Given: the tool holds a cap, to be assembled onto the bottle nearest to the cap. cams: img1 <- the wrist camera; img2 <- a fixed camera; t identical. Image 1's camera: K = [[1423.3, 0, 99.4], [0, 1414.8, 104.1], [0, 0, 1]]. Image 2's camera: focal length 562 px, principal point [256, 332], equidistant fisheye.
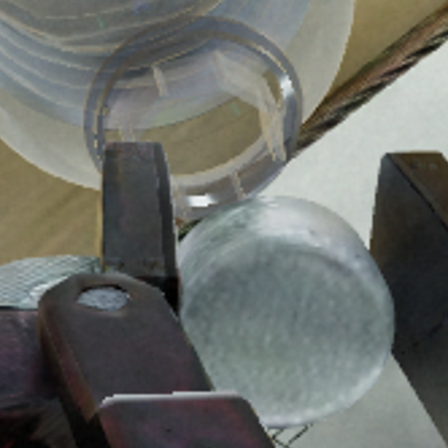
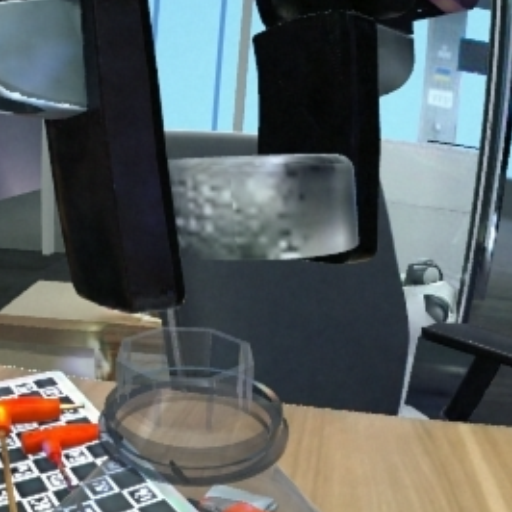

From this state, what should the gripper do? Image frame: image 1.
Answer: Swing the cap's tail end 7° away from the camera, pivoting on its leading end. Move the cap 10.2 mm toward the camera. Then push it straight on.
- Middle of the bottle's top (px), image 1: [205, 152]
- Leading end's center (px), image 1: [269, 292]
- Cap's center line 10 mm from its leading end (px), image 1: [284, 338]
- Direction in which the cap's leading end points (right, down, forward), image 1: [-0.07, -0.39, 0.92]
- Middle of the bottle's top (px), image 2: [184, 351]
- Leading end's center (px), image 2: [258, 242]
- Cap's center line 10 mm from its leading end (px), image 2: [255, 166]
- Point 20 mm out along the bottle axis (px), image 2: [190, 218]
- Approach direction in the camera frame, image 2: [-0.08, 0.93, 0.36]
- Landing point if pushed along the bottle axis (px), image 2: [248, 367]
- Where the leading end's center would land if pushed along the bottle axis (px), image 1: [238, 209]
